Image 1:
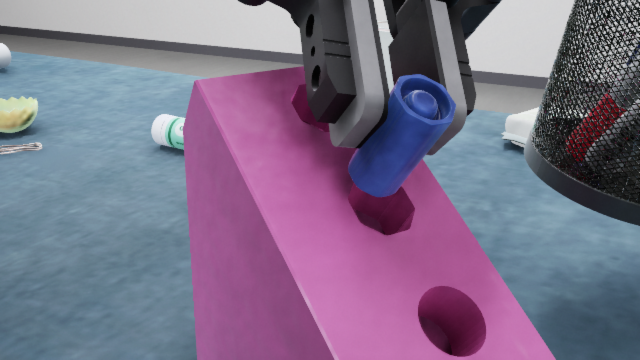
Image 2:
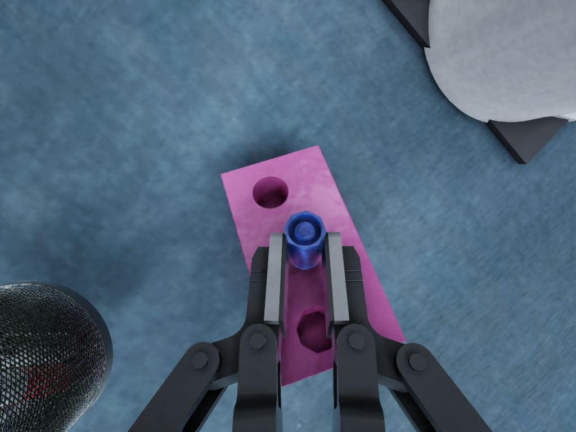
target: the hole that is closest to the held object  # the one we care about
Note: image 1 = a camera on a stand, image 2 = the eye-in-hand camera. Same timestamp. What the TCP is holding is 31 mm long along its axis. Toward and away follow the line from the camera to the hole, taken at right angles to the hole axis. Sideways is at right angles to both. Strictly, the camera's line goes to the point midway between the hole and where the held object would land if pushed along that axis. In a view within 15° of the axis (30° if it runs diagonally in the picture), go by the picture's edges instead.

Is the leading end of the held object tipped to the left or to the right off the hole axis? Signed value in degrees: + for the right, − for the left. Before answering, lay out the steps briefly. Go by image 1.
Leading end at (373, 174)
30 mm back along its center line: (423, 101)
If it were straight, that would be at (422, 100)
The difference has a component of 1.9 px to the right
At about 4.22 px/mm, that's 1.9 / 4.22 = 0.5 mm
Its back end leans asin(0.5 / 30) = 1° that way, so its leading end points to the left
Answer: -1

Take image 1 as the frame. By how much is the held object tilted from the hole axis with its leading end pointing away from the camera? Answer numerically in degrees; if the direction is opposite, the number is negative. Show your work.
If it were straight, the held object would be seen about 44° from end-on
It's seen about 44° from end-on
Its back end leans 44 - 44 = 0°
Answer: 0
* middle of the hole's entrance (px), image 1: (382, 204)
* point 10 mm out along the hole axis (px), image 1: (396, 183)
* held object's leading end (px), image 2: (304, 254)
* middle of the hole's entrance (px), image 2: (292, 254)
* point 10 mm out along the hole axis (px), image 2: (291, 248)
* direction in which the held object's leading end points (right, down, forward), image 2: [0.05, 0.41, 0.91]
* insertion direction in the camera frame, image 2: [0.03, 0.40, 0.91]
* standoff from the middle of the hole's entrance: 9.8 mm
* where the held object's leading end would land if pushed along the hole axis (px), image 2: (304, 259)
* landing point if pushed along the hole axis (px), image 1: (360, 194)
